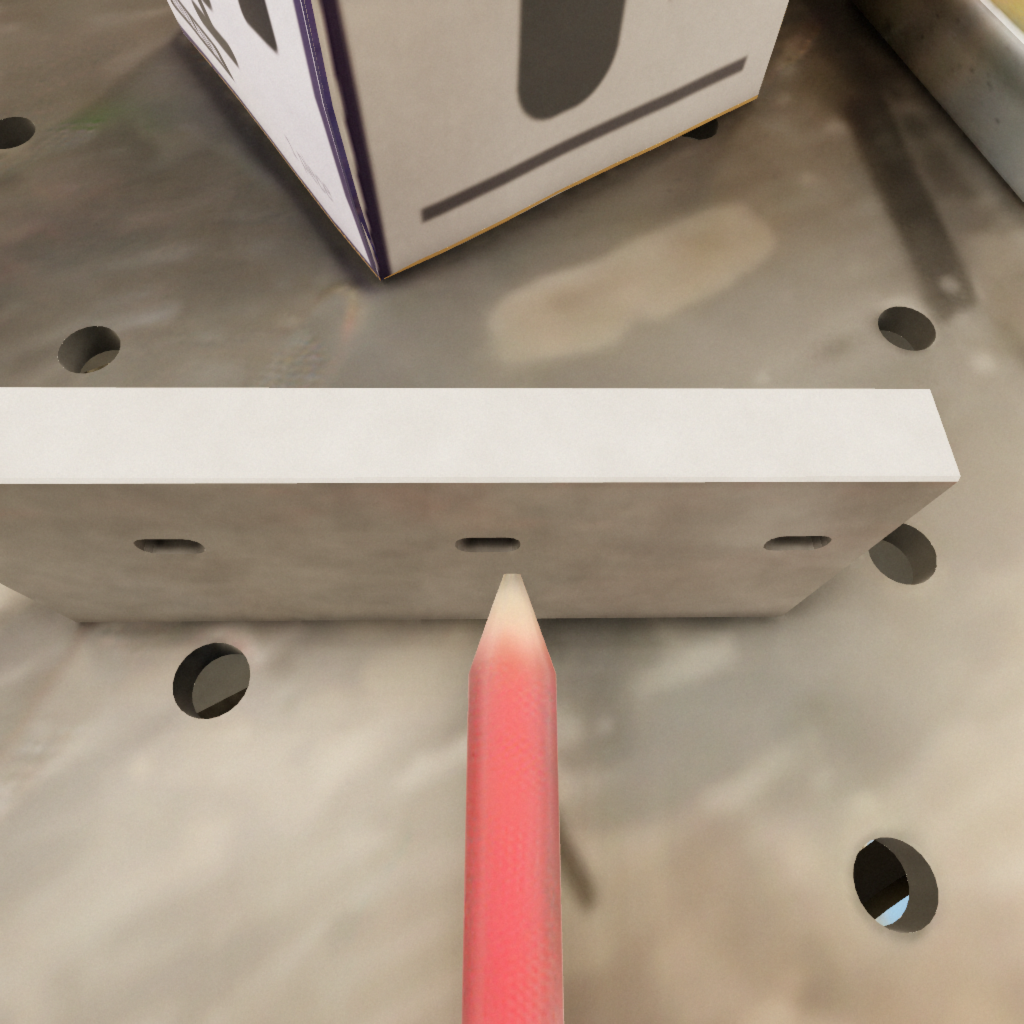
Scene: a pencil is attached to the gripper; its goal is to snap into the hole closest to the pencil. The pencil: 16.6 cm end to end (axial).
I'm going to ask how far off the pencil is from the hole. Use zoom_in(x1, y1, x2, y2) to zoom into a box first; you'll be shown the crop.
zoom_in(300, 450, 710, 860)
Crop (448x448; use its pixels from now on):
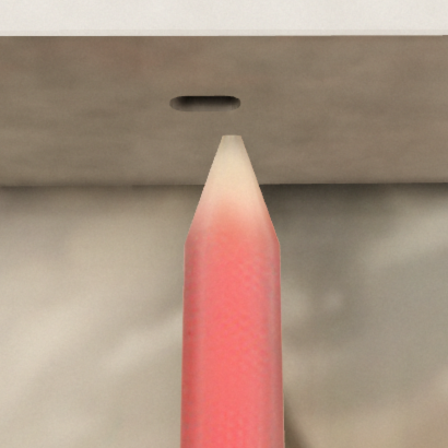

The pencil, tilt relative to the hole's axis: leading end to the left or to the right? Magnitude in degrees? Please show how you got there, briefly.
Leading end at (231, 136)
30 mm back along its center line: (232, 366)
If it were straight, that would be at (235, 366)
The difference has a component of 2.9 px to the left
At about 8.01 px/mm, that's 2.9 / 8.01 = 0.4 mm
Its tail end leans asin(0.4 / 30) = 1° that way, so its leading end points to the right
=> right, 1°

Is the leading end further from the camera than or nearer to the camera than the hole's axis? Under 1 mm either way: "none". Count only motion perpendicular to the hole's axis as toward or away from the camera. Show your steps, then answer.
Leading end at (231, 136), hole at (205, 103)
Gap along the axis ≈ 7.0 mm
Pushed straight in, it lands at (230, 90)
Its miss has a component of 12.8 px nearer to the camera
Scale that way ≈ 2.71 px/mm
Offset = 12.8 / 2.71 = 4.7 mm
=> nearer

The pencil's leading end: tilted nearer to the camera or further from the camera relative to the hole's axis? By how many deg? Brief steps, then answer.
If it were straight, the pencil would be seen about 69° from end-on
It's seen about 76° from end-on
Its tail end leans 76 - 69 = 7° further from the camera, so its leading end points nearer to the camera
=> nearer, 7°

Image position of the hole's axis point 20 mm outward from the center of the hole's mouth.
(205, 236)

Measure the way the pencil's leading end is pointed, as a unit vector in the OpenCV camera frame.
[0.00, -0.94, 0.33]

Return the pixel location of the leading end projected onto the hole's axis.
(205, 148)
